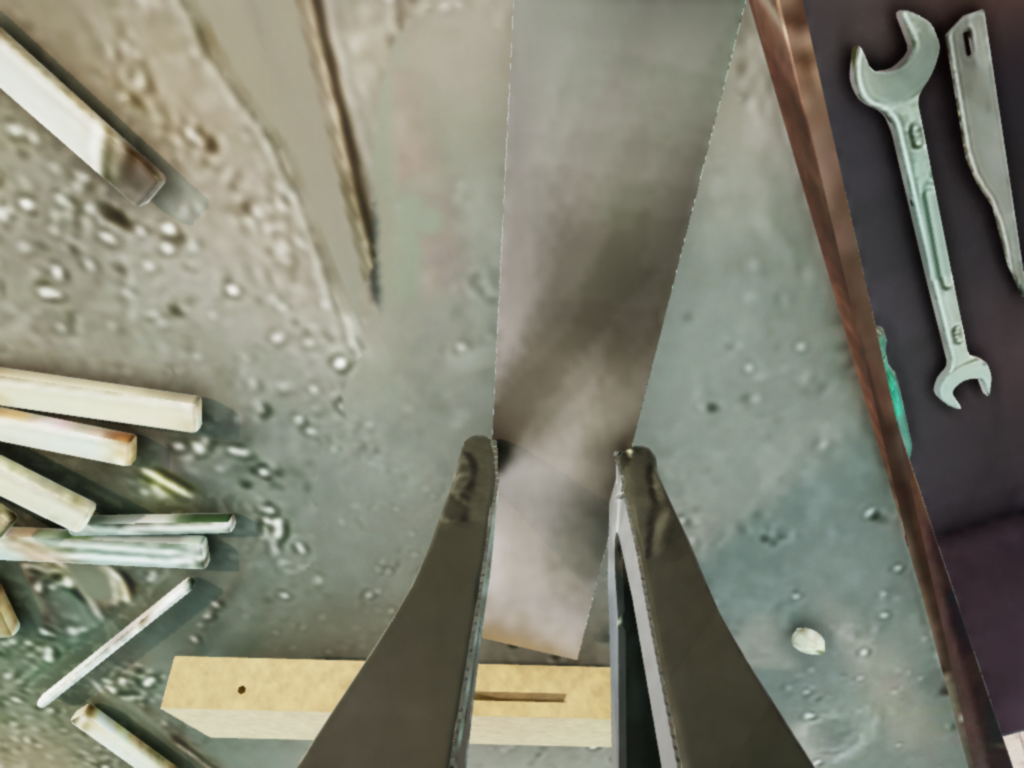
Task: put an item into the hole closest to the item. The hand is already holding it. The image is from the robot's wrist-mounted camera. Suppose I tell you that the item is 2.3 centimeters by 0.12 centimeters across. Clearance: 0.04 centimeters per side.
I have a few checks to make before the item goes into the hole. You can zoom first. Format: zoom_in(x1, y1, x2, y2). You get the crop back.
zoom_in(310, 388, 690, 768)
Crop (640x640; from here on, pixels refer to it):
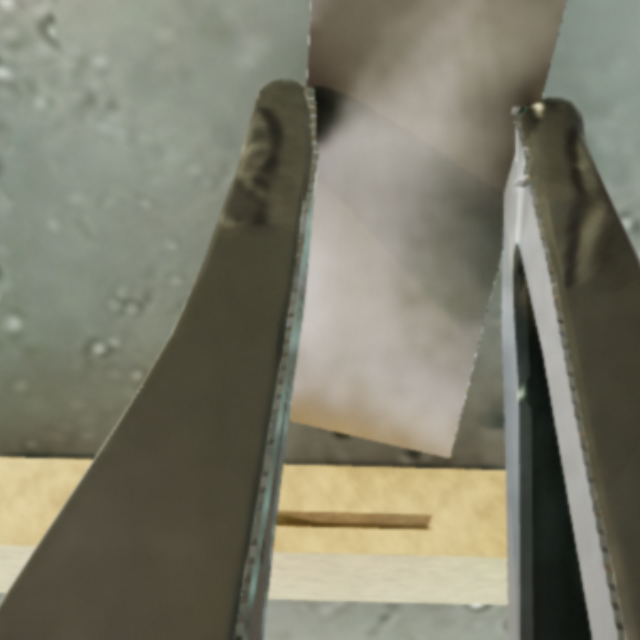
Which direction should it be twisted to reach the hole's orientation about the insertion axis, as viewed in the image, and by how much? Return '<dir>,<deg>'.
counterclockwise,12
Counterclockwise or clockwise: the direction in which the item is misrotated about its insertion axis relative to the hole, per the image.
clockwise
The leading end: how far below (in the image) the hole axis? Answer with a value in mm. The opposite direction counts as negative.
-9.2
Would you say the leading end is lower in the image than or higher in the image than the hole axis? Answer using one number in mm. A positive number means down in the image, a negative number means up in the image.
-9.2
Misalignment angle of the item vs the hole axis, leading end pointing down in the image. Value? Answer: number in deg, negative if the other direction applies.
10
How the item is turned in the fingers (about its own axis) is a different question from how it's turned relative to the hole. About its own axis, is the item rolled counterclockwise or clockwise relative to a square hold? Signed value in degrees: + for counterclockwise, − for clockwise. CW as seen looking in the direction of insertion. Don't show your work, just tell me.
-9
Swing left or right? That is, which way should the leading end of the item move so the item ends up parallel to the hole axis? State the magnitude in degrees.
Right, 1°
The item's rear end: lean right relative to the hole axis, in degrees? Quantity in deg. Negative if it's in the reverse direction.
1
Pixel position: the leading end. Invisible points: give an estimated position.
(370,436)
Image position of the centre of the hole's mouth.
(349,520)
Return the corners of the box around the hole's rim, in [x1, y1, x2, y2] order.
[265, 510, 433, 530]
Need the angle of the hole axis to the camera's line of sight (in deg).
12°
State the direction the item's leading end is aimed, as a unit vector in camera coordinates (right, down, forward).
[-0.05, 0.71, 0.70]
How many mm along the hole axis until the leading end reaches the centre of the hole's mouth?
Unclear when looking along the axis: about 0 to 21 mm. A look from the side would settle it.
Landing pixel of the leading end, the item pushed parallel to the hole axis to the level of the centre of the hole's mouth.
(367,453)
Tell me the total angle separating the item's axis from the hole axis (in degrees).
10°
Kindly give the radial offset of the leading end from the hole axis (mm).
9.6 mm
